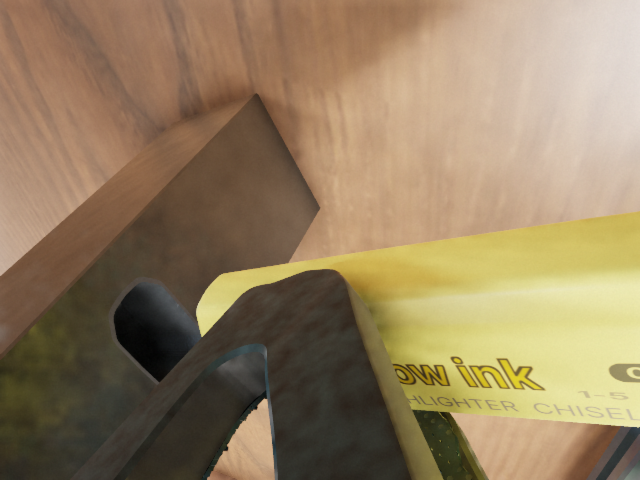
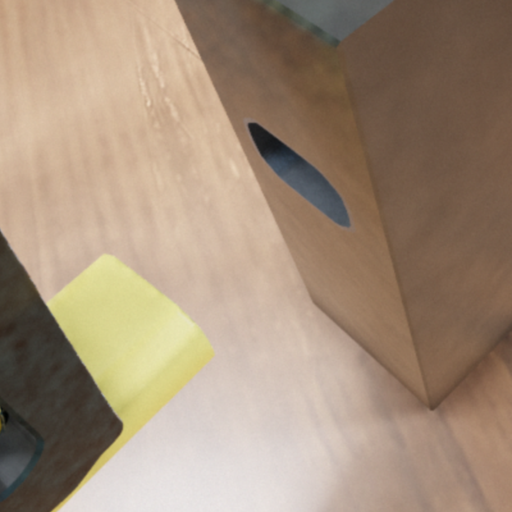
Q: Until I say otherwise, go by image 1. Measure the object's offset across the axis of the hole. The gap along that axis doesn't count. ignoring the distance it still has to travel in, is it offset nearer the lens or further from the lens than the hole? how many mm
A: nearer the lens, 7.3 mm

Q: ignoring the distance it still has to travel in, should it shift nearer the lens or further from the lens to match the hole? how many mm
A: further from the lens, 7.3 mm

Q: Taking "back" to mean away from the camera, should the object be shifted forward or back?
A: back

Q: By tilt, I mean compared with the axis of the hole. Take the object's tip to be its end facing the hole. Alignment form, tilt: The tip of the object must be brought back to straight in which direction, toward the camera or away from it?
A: The tip must be brought back 8° toward the camera.

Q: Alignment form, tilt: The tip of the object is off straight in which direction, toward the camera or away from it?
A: The tip is off straight by 8° away from the camera.

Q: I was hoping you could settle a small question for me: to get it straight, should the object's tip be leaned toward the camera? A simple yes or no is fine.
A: Yes
